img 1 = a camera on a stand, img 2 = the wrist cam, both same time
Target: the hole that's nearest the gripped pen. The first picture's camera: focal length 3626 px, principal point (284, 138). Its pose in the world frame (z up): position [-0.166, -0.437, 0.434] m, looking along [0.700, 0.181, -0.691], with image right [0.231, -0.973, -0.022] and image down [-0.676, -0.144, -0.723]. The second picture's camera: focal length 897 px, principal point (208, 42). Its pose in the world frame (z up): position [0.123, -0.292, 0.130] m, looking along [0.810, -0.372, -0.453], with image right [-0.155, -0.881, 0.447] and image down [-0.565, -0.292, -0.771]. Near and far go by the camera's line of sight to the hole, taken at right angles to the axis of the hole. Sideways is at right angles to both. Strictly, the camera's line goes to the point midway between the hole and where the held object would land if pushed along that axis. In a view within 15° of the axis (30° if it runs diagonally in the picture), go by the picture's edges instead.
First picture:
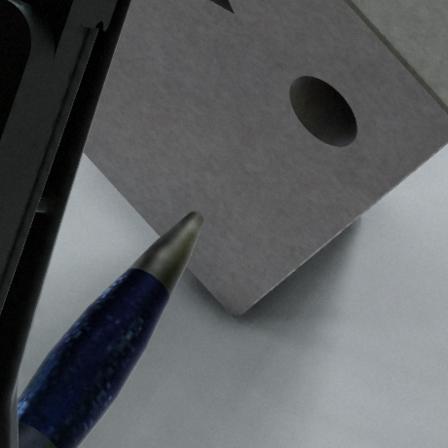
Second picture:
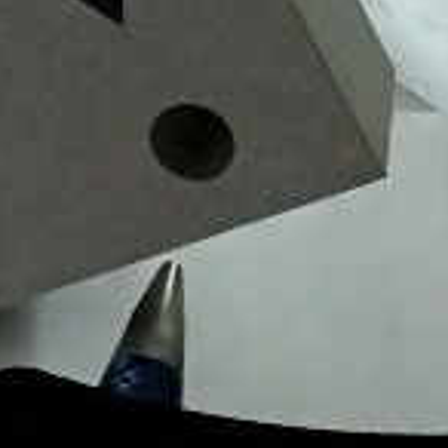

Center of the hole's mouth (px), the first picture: (323, 111)
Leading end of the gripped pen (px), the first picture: (196, 217)
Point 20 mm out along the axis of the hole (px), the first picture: (241, 186)
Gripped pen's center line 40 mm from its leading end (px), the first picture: (50, 419)
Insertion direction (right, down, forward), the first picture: [0.61, -0.56, 0.56]
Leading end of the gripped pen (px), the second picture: (171, 268)
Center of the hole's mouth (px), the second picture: (192, 143)
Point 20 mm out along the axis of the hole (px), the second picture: (154, 221)
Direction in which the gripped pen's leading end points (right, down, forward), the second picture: [0.15, -0.54, 0.82]
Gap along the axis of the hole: 34 mm
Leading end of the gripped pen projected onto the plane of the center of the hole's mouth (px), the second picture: (234, 120)
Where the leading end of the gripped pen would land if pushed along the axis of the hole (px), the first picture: (340, 86)
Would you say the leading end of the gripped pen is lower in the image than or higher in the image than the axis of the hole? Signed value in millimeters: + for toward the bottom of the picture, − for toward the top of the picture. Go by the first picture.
-1
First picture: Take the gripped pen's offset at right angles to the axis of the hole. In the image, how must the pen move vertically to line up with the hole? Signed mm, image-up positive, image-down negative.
-1 mm
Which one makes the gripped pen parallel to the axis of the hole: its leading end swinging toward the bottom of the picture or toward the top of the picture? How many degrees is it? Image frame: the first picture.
Down, 10 degrees
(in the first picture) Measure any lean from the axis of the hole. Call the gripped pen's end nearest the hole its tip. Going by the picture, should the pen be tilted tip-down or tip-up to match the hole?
tip-down
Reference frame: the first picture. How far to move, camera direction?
8 mm away from the camera.
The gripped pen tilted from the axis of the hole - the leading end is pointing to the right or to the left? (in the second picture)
Left
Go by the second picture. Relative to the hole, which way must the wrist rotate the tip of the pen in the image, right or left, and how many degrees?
Right, 7 degrees
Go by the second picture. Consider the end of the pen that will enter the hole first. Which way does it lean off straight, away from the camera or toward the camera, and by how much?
Toward the camera, 7°
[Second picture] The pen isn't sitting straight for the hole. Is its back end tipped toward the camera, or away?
Away
